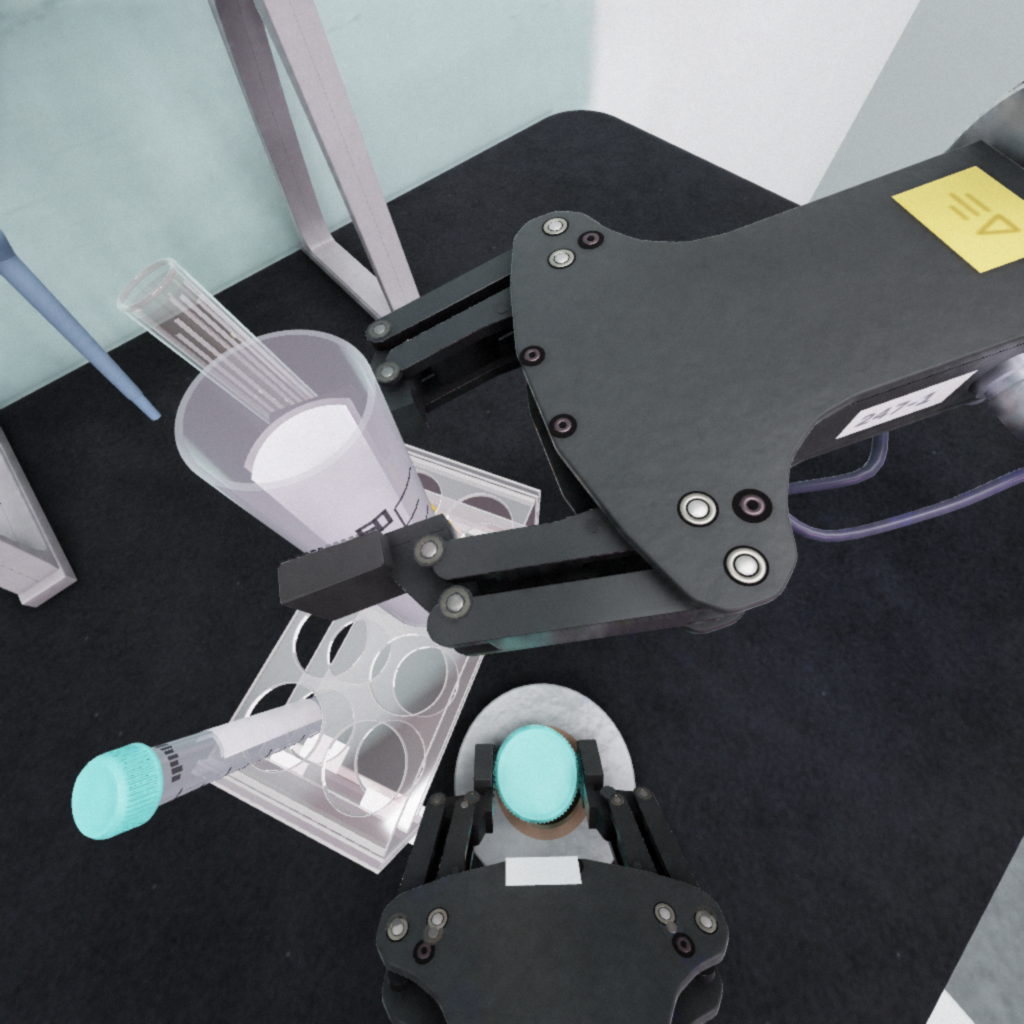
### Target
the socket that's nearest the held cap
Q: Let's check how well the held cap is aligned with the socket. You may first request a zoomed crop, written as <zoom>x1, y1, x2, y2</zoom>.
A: <zoom>430, 670, 630, 870</zoom>
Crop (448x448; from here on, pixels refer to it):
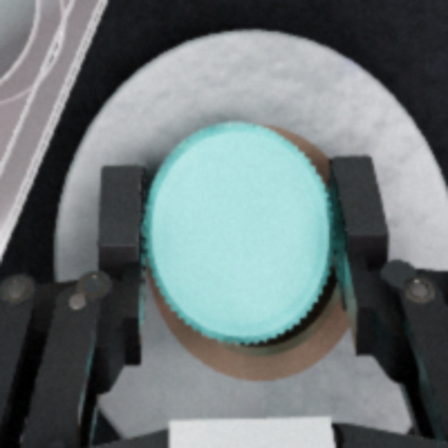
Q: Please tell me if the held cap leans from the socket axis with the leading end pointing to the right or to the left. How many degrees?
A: Left, 1°
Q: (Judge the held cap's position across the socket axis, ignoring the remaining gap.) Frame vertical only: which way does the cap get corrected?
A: Toward the bottom
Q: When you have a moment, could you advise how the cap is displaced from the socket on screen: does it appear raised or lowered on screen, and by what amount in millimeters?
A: Raised, 4.4 mm
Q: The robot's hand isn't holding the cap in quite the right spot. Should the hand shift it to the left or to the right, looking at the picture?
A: It should shift it to the right.
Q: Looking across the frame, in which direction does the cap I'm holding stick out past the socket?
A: To the left.
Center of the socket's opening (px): [256, 246]
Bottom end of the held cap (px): [237, 224]
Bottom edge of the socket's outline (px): [258, 356]
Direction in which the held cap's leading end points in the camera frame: [0.01, 0.45, 0.89]
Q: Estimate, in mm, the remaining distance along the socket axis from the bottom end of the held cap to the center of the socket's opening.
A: Hard to tell from nearly end-on: roughly 1 to 25 mm. A look from the side would settle it.
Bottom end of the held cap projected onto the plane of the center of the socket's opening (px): [236, 219]
